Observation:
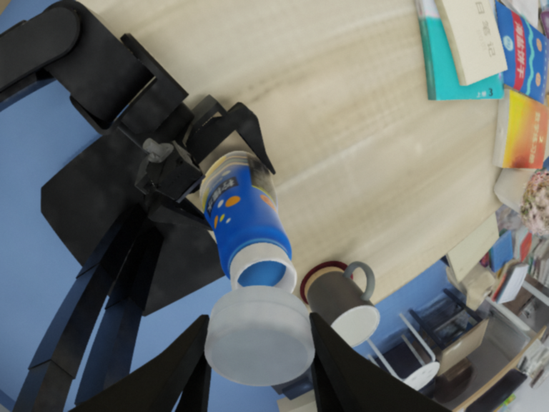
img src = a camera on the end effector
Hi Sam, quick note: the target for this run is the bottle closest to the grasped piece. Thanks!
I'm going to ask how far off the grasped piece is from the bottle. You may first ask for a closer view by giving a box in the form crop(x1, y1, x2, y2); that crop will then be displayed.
crop(160, 200, 340, 380)
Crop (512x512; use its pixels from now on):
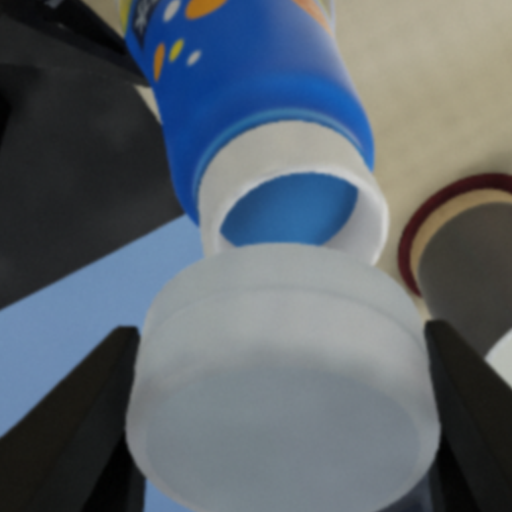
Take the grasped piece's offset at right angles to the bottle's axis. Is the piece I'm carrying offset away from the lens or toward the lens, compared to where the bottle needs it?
It's offset toward the lens.
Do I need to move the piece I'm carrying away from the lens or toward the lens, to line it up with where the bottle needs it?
I need to move it away from the lens.
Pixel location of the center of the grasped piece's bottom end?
(283, 348)
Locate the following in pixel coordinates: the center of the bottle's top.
(299, 241)
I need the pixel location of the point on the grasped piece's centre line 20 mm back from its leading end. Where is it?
(282, 456)
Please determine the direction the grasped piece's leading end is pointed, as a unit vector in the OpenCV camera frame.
[-0.03, -0.37, 0.93]
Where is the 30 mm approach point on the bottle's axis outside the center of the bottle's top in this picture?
(336, 354)
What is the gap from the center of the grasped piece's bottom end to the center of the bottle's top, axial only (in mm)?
32 mm
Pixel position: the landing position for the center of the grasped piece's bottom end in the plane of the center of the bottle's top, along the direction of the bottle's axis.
(252, 224)
